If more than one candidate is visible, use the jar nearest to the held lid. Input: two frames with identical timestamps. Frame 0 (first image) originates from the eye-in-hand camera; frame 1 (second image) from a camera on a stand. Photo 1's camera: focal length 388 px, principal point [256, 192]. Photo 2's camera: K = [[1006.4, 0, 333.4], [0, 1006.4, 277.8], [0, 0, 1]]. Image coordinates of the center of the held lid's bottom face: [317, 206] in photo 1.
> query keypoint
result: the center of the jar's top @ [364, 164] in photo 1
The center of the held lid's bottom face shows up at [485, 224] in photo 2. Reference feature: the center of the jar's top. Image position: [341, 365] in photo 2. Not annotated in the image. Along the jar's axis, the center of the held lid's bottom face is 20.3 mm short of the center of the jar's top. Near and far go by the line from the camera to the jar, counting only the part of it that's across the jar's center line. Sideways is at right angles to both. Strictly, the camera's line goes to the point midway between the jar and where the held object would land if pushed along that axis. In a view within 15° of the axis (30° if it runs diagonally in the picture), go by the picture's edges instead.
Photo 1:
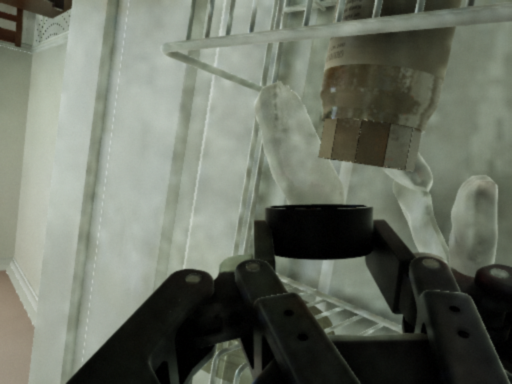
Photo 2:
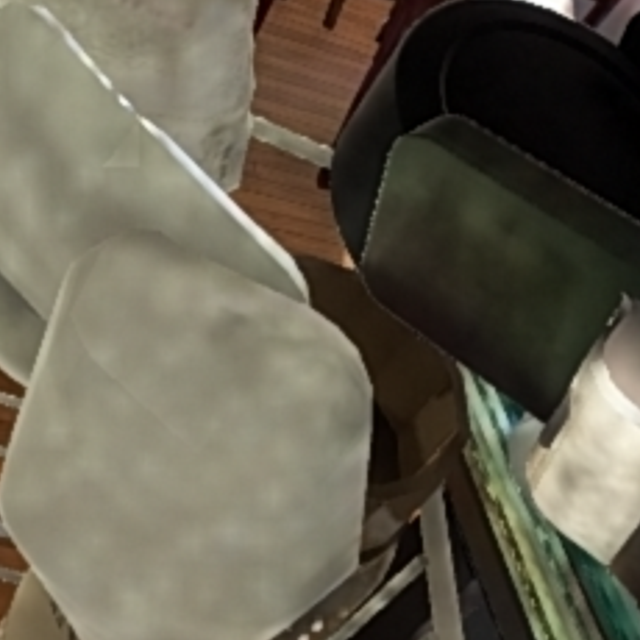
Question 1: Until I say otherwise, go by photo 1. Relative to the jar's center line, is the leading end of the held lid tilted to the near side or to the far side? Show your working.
If it were straight, the held lid would be seen about 97° from end-on
It's seen about 93° from end-on
Its rear end leans 97 - 93 = 4° to the near side, so its leading end points to the far side
=> far side
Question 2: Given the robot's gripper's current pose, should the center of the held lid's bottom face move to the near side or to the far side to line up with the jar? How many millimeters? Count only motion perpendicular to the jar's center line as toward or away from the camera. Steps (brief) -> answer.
Photo 1: leading end at [317, 206], jar at [364, 164]
Photo 2: leading end at [485, 224], jar at [341, 365]
Let g be the gap along the axis, d the offset away from photo 1's camera, and s the offset to the right in photo 1
s ≈ -15.6 mm
In photo 1 it looks 20.3 mm out along the axis: 1.0 g + 0.01 d = 20.3
In photo 2 it looks 4.2 mm across the axis (right is positive): -1.0 d + 0.01 s = 4.2
Solving: g = 20.3 mm, d = -4.4 mm
=> far side, 4.4 mm
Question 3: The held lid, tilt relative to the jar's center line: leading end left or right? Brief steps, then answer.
Leading end at [317, 206]
10 mm back along its center line: [318, 230]
If it were straight, that would be at [313, 229]
The difference has a component of 4.5 px right
At about 2.4 px/mm, that's 4.5 / 2.4 = 1.9 mm
Its rear end leans asin(1.9 / 10) = 11° that way, so its leading end points left
=> left
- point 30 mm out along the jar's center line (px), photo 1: [351, 234]
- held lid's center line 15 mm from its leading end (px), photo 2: [551, 154]
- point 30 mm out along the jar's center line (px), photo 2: [460, 203]
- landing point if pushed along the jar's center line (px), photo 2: [409, 323]
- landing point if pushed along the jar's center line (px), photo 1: [326, 158]
